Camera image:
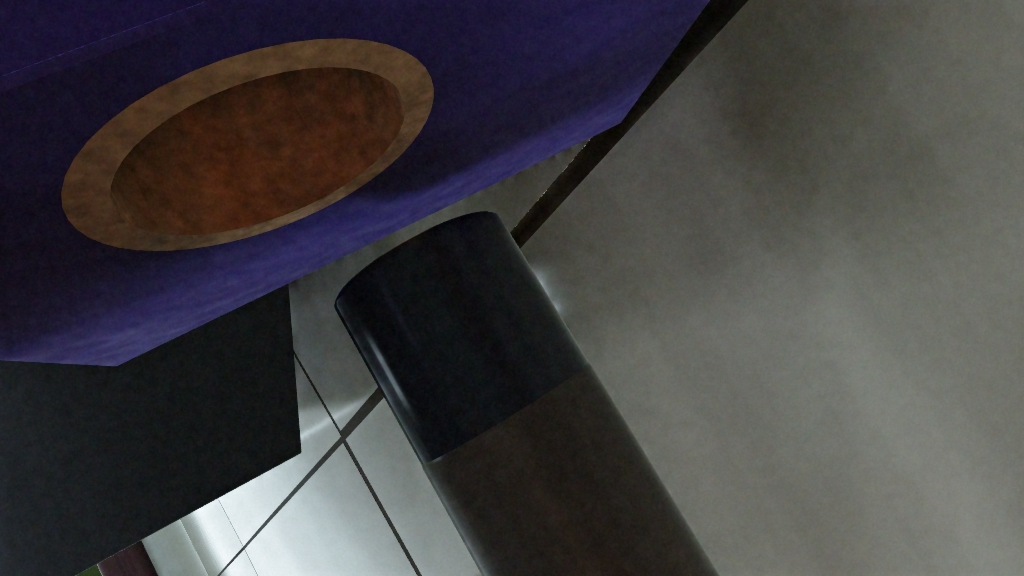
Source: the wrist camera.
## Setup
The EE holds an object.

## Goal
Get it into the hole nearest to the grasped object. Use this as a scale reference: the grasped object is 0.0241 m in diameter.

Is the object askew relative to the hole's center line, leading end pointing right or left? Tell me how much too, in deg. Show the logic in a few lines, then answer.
Leading end at (419, 262)
30 mm back along its center line: (539, 467)
If it were straight, that would be at (530, 470)
The difference has a component of 7.8 px right
At about 8.09 px/mm, that's 7.8 / 8.09 = 1.0 mm
Its rear end leans asin(1.0 / 30) = 2° that way, so its leading end points left
Answer: Left, 2°
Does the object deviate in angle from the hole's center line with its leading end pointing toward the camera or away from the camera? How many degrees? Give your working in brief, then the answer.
Leading end at (419, 262)
30 mm back along its center line: (539, 467)
If it were straight, that would be at (530, 470)
The difference has a component of 2.7 px toward the camera
At about 1.83 px/mm, that's 2.7 / 1.83 = 1.5 mm
Its rear end leans asin(1.5 / 30) = 3° that way, so its leading end points away from the camera
Answer: Away, 3°
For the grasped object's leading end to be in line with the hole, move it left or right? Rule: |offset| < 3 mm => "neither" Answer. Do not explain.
Left
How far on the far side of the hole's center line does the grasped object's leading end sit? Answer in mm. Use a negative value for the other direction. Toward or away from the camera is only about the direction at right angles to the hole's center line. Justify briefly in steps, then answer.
Leading end at (419, 262), hole at (275, 162)
Gap along the axis ≈ 12.3 mm
Pushed straight in, it lands at (375, 180)
Its miss has a component of 57.1 px away from the camera
Scale that way ≈ 3.47 px/mm
Offset = 57.1 / 3.47 = 16.5 mm
Answer: 16.5
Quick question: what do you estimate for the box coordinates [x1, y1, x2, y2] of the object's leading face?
[333, 209, 498, 309]
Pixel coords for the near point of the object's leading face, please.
(412, 235)
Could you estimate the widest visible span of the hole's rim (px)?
309 px
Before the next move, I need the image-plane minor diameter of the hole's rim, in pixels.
138 px
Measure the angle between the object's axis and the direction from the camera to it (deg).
76°
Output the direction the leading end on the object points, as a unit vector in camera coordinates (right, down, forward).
[-0.51, -0.85, 0.12]
